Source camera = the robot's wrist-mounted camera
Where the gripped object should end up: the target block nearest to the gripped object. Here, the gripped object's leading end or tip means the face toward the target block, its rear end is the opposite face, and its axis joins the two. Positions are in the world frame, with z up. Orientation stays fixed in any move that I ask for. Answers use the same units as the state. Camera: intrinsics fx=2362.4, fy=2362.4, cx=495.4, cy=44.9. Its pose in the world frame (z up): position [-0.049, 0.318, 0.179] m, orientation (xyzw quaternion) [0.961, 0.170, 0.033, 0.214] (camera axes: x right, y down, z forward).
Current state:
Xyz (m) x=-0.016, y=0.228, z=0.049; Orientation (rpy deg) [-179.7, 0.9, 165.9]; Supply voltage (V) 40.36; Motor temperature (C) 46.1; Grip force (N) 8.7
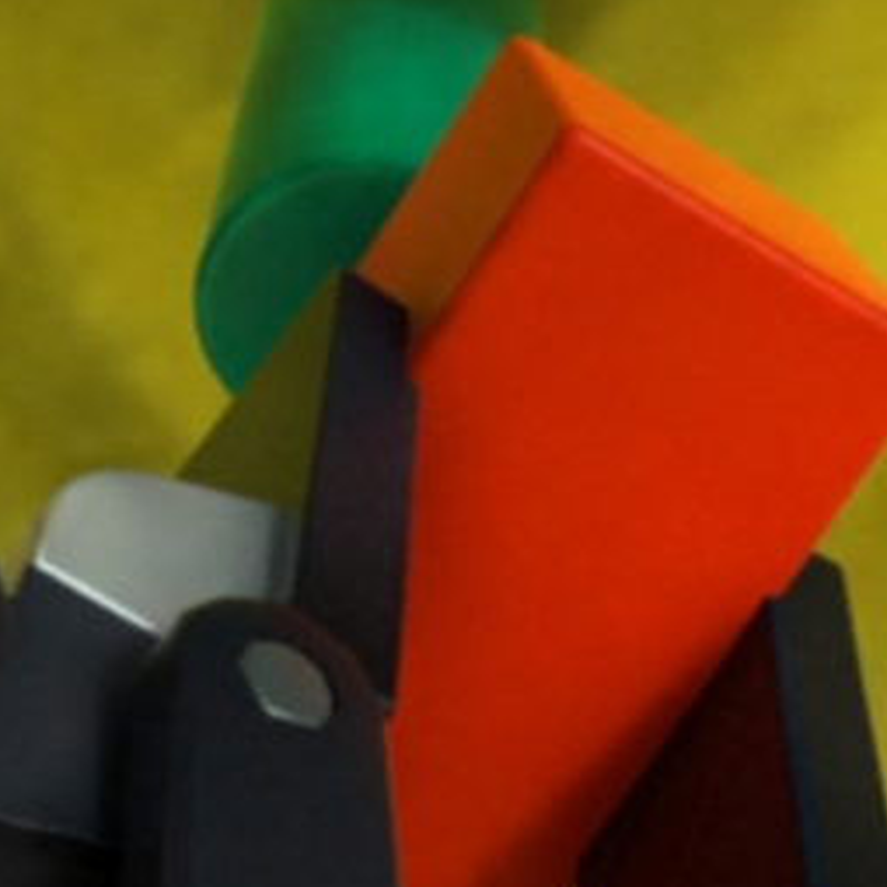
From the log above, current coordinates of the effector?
x=-0.016, y=0.228, z=0.049

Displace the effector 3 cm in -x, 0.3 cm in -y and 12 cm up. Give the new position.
x=-0.046, y=0.225, z=0.169
